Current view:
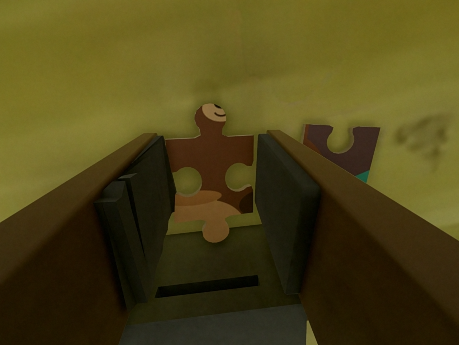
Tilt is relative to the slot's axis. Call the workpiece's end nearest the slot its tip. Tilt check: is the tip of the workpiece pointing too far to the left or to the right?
left

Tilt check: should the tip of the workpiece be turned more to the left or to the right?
right

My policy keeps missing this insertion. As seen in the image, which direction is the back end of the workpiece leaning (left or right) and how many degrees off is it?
Right, 4.0 degrees

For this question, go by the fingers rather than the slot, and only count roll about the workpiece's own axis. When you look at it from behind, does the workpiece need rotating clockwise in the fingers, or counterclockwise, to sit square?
clockwise

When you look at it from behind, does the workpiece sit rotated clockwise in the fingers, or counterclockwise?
counterclockwise

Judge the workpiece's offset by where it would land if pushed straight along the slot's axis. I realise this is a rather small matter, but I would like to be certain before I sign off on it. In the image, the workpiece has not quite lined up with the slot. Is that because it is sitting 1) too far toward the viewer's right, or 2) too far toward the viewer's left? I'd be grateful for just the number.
1

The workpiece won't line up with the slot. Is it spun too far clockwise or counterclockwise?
It's spun 10.1° too far counterclockwise.

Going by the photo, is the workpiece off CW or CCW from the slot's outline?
It's off 10.1° CCW.

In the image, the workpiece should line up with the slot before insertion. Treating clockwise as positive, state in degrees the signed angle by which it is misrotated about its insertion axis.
-10.1°

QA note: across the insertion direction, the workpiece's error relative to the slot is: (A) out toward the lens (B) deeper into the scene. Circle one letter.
B
